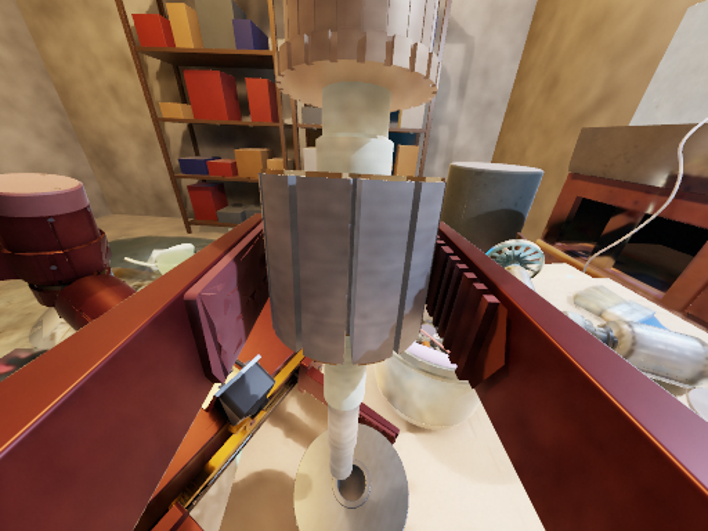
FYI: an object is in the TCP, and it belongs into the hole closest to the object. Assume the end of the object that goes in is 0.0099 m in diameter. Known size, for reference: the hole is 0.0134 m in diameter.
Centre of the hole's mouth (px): (351,481)
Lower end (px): (340,467)
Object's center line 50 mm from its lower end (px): (344,381)
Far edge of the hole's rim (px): (352,464)
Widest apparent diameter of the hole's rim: 36 px
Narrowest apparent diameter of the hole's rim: 28 px
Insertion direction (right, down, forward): [-0.04, 0.88, 0.48]
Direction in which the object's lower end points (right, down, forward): [-0.05, 0.93, 0.36]
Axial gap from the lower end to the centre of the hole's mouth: 19 mm
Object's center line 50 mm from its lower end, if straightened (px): (342,397)
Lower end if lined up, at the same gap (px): (353,462)
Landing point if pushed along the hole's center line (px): (340,486)
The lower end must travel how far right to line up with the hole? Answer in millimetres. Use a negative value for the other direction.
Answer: 5
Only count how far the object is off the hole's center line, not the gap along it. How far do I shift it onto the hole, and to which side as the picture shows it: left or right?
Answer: 5 mm to the right
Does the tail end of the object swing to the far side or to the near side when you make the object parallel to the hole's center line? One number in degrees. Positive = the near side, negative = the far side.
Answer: 7.3
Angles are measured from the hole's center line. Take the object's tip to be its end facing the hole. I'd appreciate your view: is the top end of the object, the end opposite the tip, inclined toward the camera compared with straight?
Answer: No
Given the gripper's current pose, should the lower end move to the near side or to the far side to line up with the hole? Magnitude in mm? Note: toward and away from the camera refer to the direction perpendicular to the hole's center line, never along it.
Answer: Far side, 2 mm
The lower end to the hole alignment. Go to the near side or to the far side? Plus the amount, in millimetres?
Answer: Far side, 2 mm
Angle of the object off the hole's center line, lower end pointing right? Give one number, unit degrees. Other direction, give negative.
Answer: -0.2
